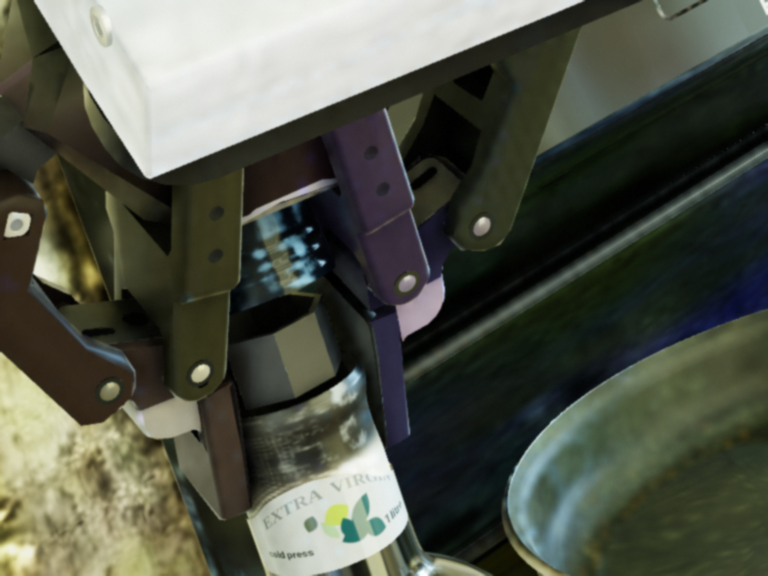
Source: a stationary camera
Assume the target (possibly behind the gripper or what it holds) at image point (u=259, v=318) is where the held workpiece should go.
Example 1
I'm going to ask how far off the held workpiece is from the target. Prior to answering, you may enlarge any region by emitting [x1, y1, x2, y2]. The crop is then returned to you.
[120, 140, 410, 430]
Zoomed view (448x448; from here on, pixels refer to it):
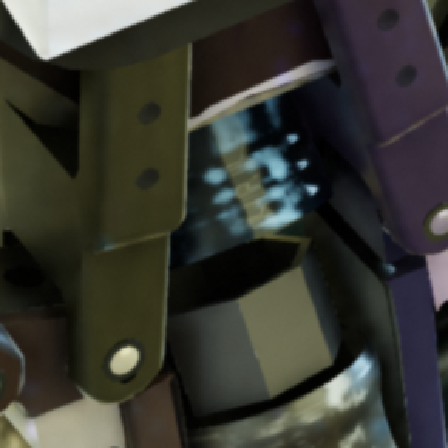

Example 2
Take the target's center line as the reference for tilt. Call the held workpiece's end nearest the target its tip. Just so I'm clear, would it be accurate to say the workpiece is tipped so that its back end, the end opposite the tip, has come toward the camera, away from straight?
No

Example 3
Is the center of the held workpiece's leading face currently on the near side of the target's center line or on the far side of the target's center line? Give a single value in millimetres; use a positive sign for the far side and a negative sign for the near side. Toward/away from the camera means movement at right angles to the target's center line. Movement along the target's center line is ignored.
-2.8

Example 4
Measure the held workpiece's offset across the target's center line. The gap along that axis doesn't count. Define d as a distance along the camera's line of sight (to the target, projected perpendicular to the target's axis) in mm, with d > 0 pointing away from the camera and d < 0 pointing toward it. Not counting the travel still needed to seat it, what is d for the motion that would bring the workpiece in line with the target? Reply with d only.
2.8
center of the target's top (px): (215, 275)
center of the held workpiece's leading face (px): (218, 238)
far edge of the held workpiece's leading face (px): (214, 226)
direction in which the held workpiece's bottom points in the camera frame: [0.36, 0.93, 0.12]
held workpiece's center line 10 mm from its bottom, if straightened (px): (193, 167)
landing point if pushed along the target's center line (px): (230, 276)
